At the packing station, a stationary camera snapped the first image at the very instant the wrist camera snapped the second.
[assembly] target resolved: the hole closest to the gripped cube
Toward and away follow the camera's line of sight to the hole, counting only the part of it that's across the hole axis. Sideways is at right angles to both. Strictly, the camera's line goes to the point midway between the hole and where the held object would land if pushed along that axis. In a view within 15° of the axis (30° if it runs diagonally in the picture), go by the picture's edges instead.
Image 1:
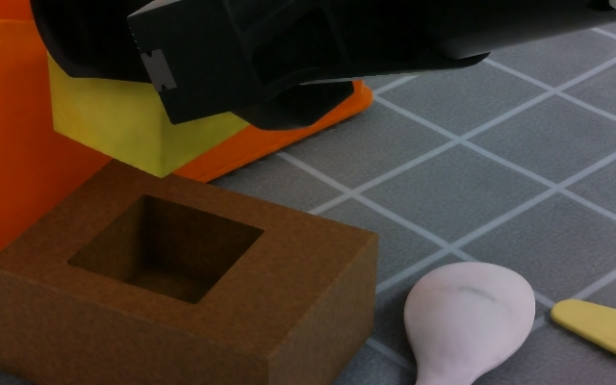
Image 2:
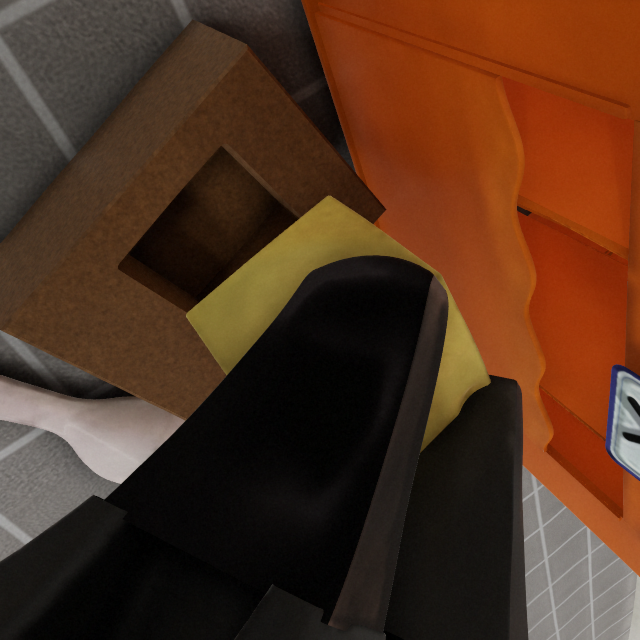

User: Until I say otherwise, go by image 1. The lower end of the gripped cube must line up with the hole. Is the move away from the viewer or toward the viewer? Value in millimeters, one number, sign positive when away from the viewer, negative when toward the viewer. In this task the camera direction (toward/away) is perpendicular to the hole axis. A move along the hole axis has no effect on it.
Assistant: -1.1
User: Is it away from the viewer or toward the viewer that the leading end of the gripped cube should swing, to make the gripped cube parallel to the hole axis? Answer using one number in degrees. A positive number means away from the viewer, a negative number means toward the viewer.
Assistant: -0.2
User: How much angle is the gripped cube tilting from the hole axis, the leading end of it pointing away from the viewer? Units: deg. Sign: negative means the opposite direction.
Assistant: 0.2
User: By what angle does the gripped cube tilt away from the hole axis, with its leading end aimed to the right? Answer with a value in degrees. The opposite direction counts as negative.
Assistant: 0.8
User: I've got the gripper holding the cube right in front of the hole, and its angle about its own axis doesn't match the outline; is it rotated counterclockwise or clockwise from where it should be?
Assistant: It's rotated 11.1° clockwise from where it should be.
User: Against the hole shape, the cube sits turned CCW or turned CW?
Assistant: CW
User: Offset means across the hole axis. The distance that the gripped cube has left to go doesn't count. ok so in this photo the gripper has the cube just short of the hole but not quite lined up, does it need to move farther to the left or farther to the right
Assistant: farther to the right
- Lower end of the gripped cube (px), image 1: [156, 126]
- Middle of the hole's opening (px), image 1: [167, 246]
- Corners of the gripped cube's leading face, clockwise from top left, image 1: [51, 131], [152, 77], [260, 120], [161, 180]
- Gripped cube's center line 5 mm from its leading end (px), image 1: [156, 107]
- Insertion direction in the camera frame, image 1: [-0.03, 0.85, 0.53]
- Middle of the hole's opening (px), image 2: [224, 248]
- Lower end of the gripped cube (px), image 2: [298, 309]
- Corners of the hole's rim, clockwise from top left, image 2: [224, 140], [318, 233], [224, 338], [114, 266]
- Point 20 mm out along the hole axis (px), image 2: [262, 287]
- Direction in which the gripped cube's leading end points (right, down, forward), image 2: [-0.50, -0.48, 0.72]
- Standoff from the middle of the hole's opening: 33.1 mm
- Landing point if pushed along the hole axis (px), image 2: [230, 241]
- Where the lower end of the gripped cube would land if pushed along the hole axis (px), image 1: [160, 244]
